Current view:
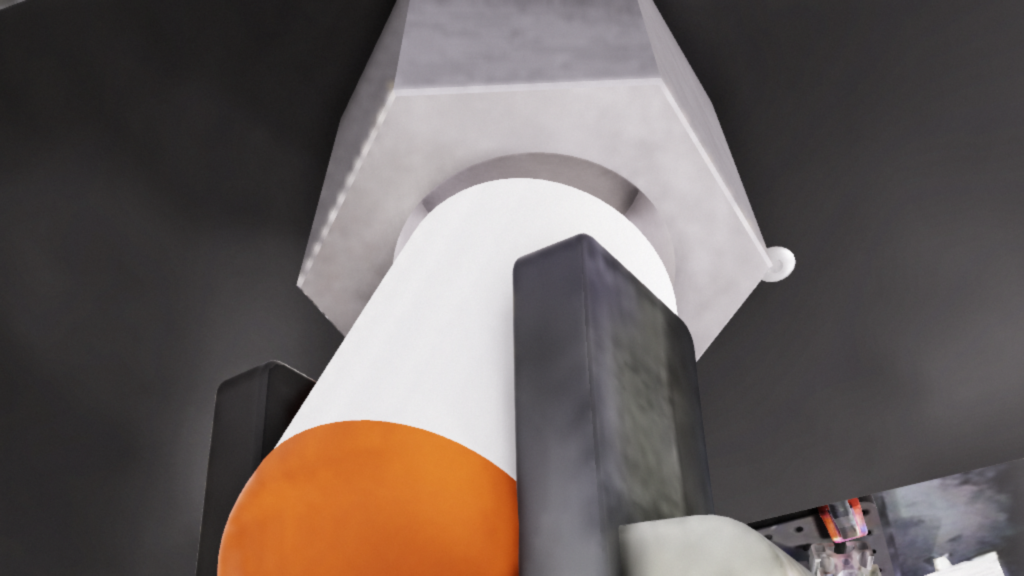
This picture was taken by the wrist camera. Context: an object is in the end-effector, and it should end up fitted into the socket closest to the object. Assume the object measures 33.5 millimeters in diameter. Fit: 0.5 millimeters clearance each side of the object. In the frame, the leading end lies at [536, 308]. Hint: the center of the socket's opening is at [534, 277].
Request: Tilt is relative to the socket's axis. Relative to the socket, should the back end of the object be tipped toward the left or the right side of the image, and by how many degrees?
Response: Toward the right side, 16 degrees
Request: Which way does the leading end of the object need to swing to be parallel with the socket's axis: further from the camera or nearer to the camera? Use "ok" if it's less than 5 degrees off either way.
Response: Nearer
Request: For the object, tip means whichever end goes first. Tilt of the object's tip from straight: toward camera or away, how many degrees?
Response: Away, 7°
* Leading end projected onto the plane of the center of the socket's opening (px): [534, 276]
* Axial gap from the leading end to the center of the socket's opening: 7 mm
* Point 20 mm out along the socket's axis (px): [539, 383]
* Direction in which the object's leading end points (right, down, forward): [0.26, -0.46, 0.85]
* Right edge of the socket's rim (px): [675, 270]
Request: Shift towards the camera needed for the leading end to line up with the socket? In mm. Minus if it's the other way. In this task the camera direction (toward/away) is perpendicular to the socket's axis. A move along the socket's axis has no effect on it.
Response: 0
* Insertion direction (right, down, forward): [-0.01, -0.58, 0.82]
